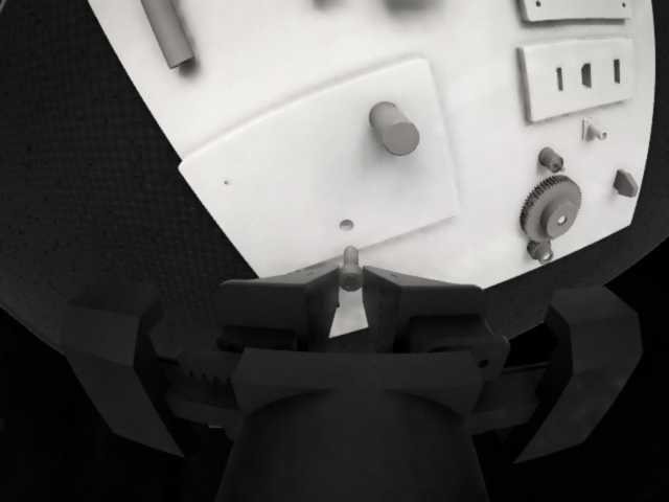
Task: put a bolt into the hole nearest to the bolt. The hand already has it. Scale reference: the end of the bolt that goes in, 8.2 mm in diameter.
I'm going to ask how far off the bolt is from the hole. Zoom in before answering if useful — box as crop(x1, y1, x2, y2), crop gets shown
crop(290, 190, 400, 300)
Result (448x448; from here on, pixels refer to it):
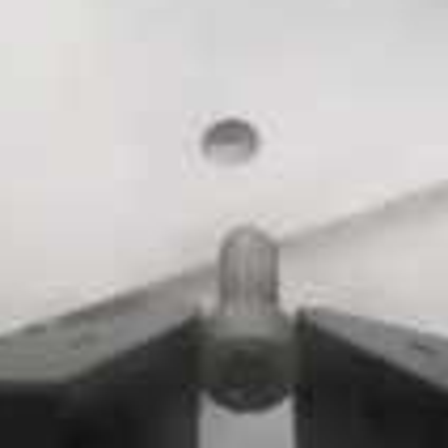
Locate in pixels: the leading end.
[248, 250]
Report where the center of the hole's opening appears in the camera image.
[230, 144]
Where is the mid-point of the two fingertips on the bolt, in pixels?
[258, 334]
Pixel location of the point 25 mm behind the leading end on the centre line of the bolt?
[247, 359]
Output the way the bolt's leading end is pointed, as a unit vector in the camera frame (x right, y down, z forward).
[0.05, -0.55, 0.84]
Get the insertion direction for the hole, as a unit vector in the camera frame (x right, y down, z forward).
[-0.06, -0.65, 0.76]
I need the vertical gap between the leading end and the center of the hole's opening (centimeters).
2.3 cm
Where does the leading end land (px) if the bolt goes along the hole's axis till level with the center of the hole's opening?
[233, 153]
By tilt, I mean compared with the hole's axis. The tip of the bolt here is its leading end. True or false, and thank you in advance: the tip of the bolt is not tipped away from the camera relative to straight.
False
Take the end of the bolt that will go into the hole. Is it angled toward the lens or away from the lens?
Away from the lens
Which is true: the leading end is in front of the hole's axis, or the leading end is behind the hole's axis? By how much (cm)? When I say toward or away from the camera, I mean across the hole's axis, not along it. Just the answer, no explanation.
Behind, 0.2 cm
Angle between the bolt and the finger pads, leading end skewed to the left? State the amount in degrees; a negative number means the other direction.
0
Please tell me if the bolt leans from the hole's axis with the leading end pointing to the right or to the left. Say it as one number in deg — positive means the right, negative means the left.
+5
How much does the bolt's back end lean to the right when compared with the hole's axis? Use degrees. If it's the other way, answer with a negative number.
-5
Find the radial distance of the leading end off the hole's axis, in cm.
0.2 cm
